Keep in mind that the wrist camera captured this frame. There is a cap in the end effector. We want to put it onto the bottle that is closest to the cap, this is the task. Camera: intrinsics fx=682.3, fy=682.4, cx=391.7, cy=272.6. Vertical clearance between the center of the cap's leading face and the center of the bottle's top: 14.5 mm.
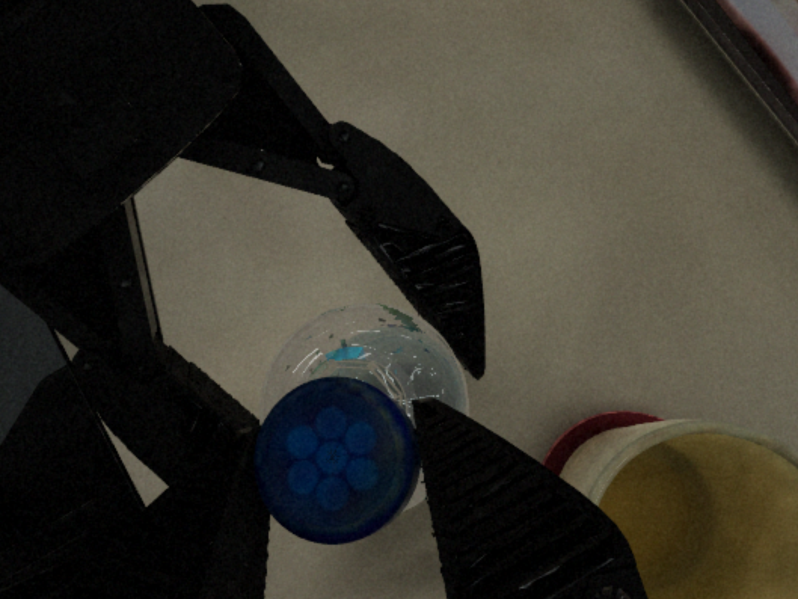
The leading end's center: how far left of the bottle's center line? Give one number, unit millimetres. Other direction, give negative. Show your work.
Leading end at (345, 458), bottle at (346, 412)
Gap along the axis ≈ 14.5 mm
Pushed straight on, it lands at (354, 452)
Its miss has a component of 8.5 px right
Scale that way ≈ 4.34 px/mm
Offset = 8.5 / 4.34 = 2.0 mm
Answer: -2.0
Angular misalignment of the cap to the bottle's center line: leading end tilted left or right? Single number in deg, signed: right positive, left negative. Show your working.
Leading end at (345, 458)
10 mm back along its center line: (337, 458)
If it were straight, that would be at (338, 463)
The difference has a component of 1.0 px left
At about 5.16 px/mm, that's 1.0 / 5.16 = 0.2 mm
Its rear end leans asin(0.2 / 10) = 1° that way, so its leading end points right
Answer: 1
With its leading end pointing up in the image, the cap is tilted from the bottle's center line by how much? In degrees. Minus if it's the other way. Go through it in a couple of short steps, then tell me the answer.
Leading end at (345, 458)
10 mm back along its center line: (337, 458)
If it were straight, that would be at (338, 463)
The difference has a component of 5.3 px up in the image
At about 5.37 px/mm, that's 5.3 / 5.37 = 1.0 mm
Its rear end leans asin(1.0 / 10) = 6° that way, so its leading end points down in the image
Answer: -6
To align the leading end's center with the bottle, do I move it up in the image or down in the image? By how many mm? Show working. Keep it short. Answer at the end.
Leading end at (345, 458), bottle at (346, 412)
Gap along the axis ≈ 14.5 mm
Pushed straight on, it lands at (354, 452)
Its miss has a component of 39.8 px down in the image
Scale that way ≈ 4.48 px/mm
Offset = 39.8 / 4.48 = 8.9 mm
Answer: up, 8.9 mm
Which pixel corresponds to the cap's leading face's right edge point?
(421, 459)
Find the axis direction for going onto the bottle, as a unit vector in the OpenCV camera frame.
[0.07, 0.17, 0.98]
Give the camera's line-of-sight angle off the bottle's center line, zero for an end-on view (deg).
8 degrees
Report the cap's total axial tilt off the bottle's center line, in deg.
6 degrees
